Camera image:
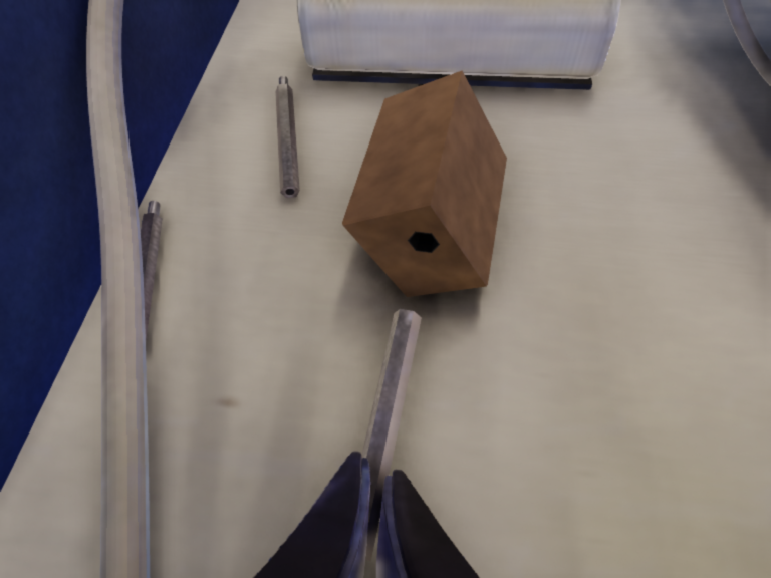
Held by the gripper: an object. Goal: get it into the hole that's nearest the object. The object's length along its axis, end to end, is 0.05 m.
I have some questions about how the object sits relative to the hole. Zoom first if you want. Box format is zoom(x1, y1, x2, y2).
zoom(260, 190, 590, 520)
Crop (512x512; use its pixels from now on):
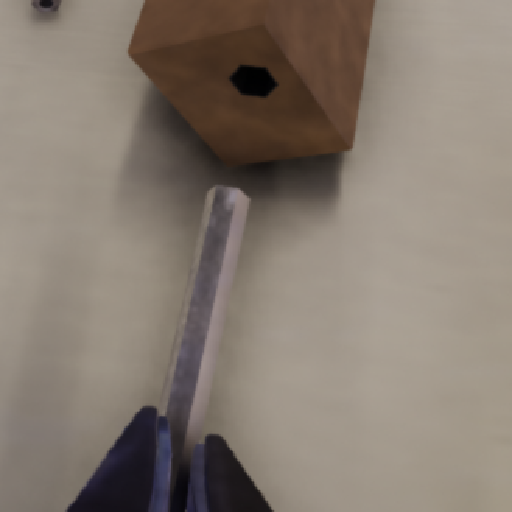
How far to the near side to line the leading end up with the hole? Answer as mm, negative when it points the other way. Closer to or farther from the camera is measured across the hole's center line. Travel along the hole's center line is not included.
0.5
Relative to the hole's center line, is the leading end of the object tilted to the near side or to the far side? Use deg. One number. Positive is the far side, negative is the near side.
-8
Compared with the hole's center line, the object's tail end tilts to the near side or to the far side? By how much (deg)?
far side, 8°
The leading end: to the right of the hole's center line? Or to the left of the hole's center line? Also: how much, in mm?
right, 0.3 mm
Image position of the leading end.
[229, 195]
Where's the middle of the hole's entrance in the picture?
[253, 81]
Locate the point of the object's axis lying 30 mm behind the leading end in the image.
[176, 434]
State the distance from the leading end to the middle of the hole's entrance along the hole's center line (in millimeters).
18.1 mm
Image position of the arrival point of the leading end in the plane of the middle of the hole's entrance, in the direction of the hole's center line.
[254, 84]
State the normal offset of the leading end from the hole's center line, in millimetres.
0.6 mm
